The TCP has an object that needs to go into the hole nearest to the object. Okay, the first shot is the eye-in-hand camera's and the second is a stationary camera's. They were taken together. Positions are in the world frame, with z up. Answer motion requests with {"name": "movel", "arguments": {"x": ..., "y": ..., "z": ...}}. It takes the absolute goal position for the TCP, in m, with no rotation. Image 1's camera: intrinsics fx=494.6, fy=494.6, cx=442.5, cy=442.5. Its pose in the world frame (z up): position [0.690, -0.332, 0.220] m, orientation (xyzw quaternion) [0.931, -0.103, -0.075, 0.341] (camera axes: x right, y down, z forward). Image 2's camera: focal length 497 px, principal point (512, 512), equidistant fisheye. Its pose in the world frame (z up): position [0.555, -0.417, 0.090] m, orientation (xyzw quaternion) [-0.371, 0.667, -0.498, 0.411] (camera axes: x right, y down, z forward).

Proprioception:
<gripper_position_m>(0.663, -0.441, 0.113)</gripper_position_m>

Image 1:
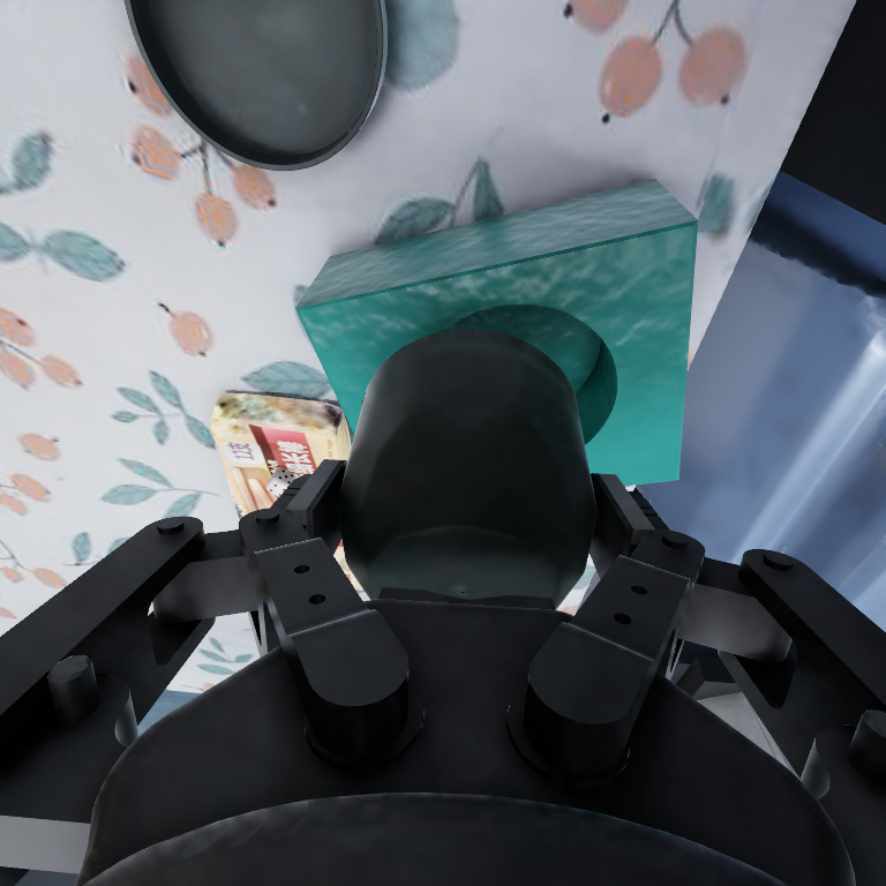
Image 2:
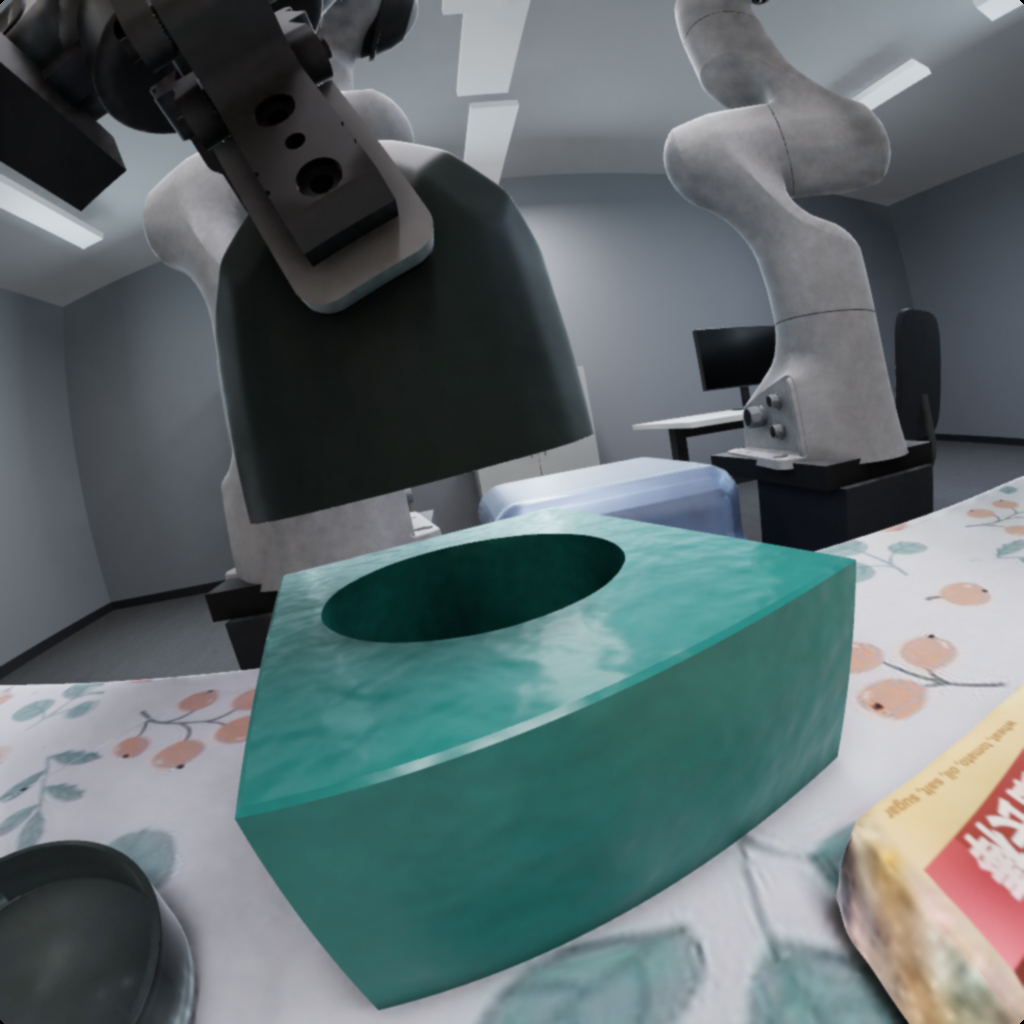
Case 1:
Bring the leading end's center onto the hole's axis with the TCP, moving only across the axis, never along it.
{"name": "movel", "arguments": {"x": 0.679, "y": -0.452, "z": 0.113}}

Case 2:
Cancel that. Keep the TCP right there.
{"name": "movel", "arguments": {"x": 0.663, "y": -0.441, "z": 0.113}}
